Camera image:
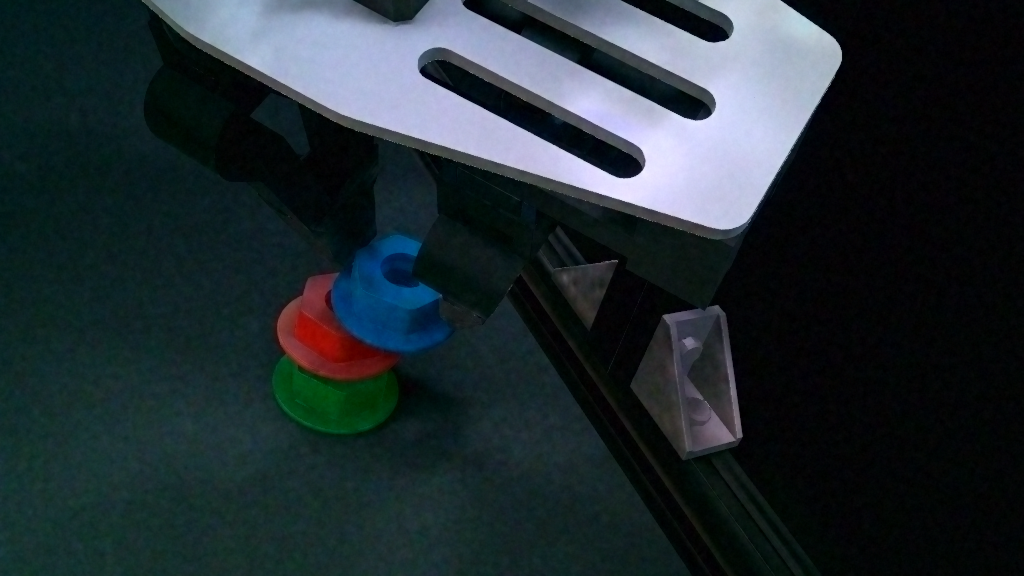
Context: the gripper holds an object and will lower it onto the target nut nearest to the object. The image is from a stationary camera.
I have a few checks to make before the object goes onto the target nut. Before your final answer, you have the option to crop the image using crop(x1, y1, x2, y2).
crop(240, 190, 580, 530)
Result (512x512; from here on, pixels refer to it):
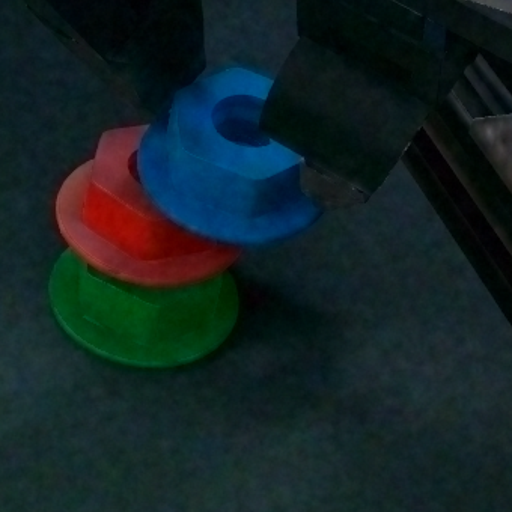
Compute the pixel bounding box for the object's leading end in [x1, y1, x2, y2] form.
[136, 102, 332, 247]
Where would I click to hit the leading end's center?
(235, 172)
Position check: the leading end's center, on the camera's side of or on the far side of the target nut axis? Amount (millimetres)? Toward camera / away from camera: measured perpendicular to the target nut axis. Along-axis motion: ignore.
camera's side, 2 mm
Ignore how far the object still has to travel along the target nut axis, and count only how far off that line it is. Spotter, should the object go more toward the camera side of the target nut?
No
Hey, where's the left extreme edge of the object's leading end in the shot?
(138, 150)
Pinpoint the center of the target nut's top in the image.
(163, 167)
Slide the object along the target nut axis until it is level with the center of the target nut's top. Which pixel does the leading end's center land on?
(231, 189)
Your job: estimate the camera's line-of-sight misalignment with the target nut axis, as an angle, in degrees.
48°
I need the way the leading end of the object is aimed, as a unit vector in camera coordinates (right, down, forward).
[-0.23, 0.69, 0.69]
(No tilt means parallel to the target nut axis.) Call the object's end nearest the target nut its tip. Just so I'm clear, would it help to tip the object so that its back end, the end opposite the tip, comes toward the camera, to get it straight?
No
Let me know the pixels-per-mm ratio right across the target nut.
5.8
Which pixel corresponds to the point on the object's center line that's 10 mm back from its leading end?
(245, 132)
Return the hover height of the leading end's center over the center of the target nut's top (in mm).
4 mm
